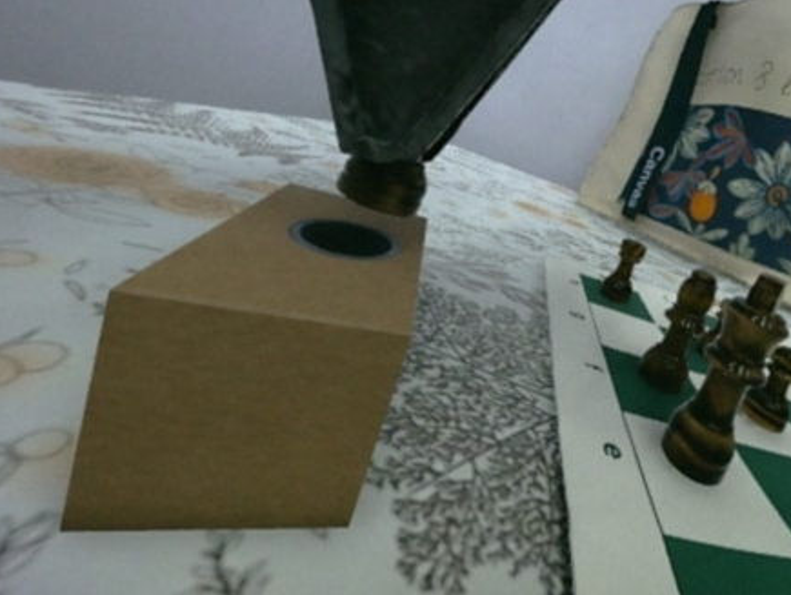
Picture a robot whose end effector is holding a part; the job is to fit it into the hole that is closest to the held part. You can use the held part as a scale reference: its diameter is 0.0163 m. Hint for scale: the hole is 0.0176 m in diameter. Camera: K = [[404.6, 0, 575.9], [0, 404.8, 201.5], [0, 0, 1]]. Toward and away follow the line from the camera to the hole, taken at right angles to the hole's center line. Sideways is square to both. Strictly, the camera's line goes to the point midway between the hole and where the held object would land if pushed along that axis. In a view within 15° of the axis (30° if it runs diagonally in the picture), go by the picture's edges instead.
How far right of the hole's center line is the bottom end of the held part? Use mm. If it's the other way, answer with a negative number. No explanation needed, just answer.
3.2
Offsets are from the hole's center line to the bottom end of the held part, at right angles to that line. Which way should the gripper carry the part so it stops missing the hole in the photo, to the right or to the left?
It should carry it to the left.
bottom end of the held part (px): (377, 199)
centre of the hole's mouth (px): (348, 238)
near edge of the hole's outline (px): (342, 254)
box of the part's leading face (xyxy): [334, 181, 416, 218]
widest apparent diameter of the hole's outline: 94 px
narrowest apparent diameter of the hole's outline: 31 px
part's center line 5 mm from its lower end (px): (387, 177)
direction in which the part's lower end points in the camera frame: [-0.46, 0.88, 0.10]
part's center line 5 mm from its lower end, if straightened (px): (384, 176)
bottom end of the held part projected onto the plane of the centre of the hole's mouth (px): (363, 246)
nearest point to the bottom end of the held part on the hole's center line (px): (362, 192)
